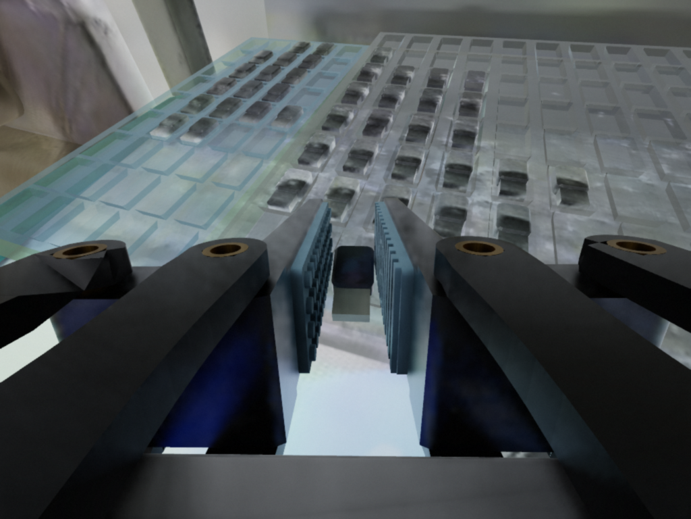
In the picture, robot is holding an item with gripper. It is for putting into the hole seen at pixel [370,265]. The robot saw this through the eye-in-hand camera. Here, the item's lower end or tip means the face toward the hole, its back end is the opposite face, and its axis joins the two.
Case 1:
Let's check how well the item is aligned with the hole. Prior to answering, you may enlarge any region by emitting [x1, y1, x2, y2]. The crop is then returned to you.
[230, 230, 510, 510]
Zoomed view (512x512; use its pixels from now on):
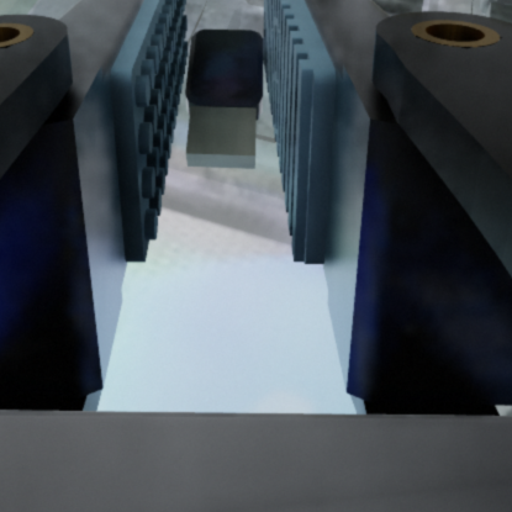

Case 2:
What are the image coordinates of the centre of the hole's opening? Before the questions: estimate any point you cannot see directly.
(256, 66)

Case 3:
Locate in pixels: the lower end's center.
(225, 105)

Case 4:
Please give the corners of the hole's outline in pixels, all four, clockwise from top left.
(236, 5), (315, 21), (279, 139), (190, 116)

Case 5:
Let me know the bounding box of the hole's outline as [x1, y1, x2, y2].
[190, 5, 315, 139]

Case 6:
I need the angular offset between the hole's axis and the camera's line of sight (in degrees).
39°

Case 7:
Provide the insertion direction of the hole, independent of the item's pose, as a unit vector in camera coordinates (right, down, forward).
[0.05, 0.64, 0.77]

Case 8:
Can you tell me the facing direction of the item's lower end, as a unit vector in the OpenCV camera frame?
[0.04, 0.65, 0.76]

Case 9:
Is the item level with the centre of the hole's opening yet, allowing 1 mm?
no

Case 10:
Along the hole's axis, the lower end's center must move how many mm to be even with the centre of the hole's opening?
9.9 mm

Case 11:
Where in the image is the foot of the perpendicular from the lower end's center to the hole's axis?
(257, 37)

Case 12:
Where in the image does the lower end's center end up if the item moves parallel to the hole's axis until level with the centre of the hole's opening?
(226, 133)

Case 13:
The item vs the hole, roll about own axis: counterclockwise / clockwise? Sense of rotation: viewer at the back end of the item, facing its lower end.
counterclockwise

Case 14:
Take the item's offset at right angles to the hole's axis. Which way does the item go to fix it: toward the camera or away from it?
Away from the camera, 17.8 mm.

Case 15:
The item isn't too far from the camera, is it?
No, it isn't.
